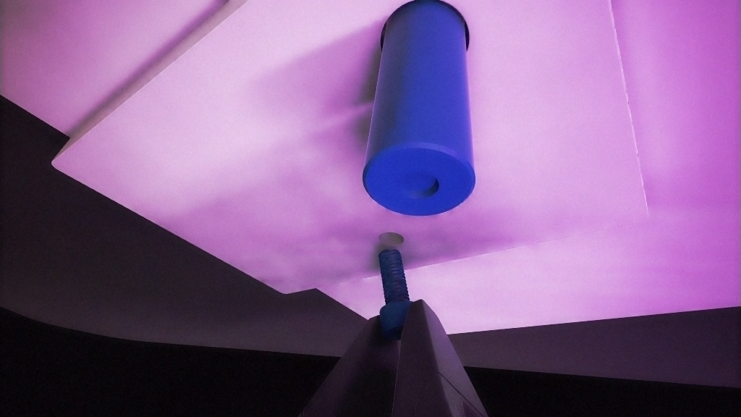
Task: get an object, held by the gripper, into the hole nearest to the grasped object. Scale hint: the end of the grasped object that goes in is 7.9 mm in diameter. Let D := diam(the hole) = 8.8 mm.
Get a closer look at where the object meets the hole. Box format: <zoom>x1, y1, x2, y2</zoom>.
<zoom>320, 200, 480, 360</zoom>
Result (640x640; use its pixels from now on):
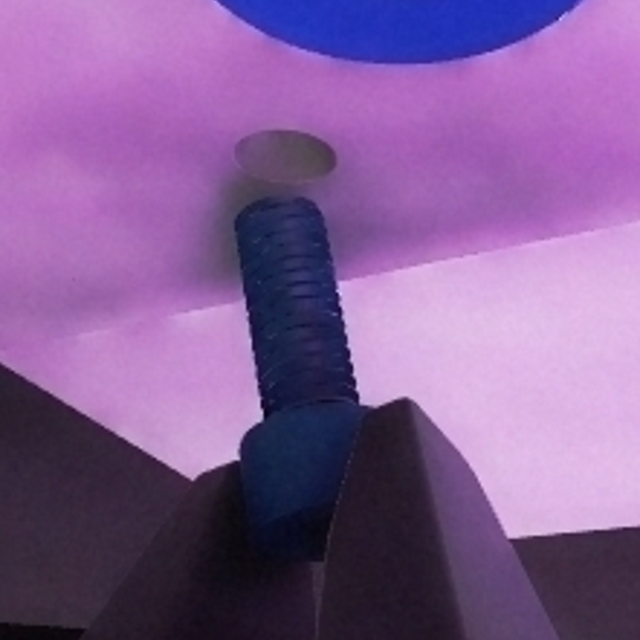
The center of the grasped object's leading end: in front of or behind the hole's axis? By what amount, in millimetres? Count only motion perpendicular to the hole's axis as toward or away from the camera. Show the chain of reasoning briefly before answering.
Leading end at (278, 219), hole at (284, 158)
Gap along the axis ≈ 5.1 mm
Pushed straight in, it lands at (283, 168)
Its miss has a component of 10.0 px away from the viewer
Scale that way ≈ 5.87 px/mm
Offset = 10.0 / 5.87 = 1.7 mm
=> behind, 1.7 mm
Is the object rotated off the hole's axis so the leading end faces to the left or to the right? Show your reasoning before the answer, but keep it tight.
Leading end at (278, 219)
20 mm back along its center line: (316, 436)
If it were straight, that would be at (258, 441)
The difference has a component of 56.3 px to the right
At about 12.73 px/mm, that's 56.3 / 12.73 = 4.4 mm
Its rear end leans asin(4.4 / 20) = 13° that way, so its leading end points to the left
=> left
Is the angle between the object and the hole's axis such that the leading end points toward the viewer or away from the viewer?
away
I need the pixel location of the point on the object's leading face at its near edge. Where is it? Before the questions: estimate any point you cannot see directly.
(280, 194)
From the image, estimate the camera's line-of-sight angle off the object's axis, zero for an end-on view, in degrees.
59°
